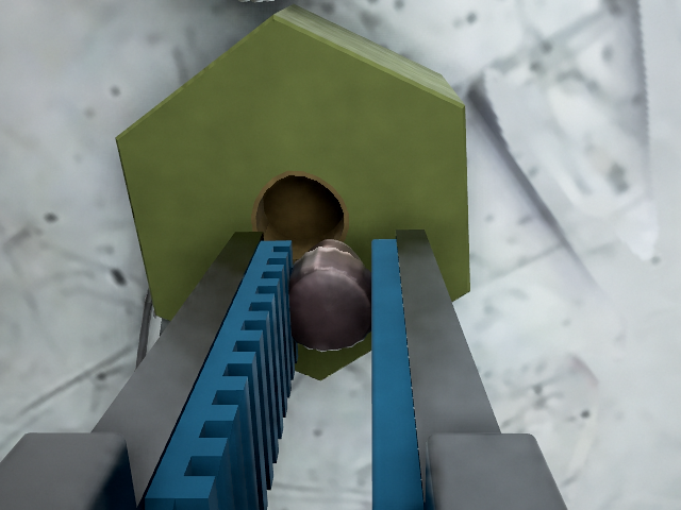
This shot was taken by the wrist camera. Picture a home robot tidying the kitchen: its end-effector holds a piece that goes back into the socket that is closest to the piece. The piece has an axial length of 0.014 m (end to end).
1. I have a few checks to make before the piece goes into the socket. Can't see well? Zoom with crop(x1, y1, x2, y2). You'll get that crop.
crop(240, 90, 490, 340)
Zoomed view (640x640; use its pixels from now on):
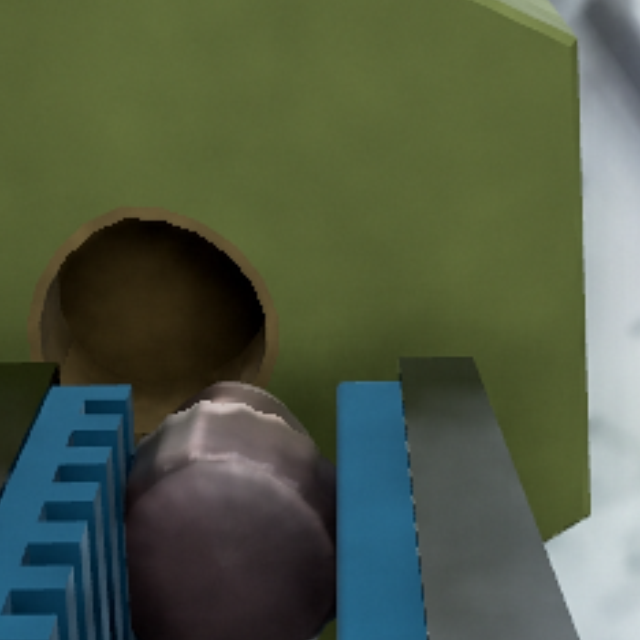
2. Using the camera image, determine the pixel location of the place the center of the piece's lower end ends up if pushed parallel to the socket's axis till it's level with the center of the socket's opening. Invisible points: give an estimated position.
(241,394)
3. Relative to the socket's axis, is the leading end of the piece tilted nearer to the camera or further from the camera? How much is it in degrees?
0°
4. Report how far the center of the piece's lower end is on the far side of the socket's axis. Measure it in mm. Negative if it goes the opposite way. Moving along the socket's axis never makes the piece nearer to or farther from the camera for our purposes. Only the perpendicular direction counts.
3
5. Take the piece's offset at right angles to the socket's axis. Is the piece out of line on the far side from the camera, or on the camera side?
On the far side from the camera, 3 mm.
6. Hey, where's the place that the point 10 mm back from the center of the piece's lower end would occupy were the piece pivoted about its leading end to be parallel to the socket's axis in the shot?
(229,526)
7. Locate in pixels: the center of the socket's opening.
(151,329)
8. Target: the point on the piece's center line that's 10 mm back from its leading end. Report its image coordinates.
(227,526)
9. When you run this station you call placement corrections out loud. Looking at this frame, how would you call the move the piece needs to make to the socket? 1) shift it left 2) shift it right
1
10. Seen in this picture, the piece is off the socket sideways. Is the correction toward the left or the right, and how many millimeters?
Toward the left, 6 mm
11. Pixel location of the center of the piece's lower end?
(236,443)
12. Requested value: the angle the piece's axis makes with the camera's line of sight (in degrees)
24
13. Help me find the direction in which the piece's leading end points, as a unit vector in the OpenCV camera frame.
[0.03, -0.39, 0.92]
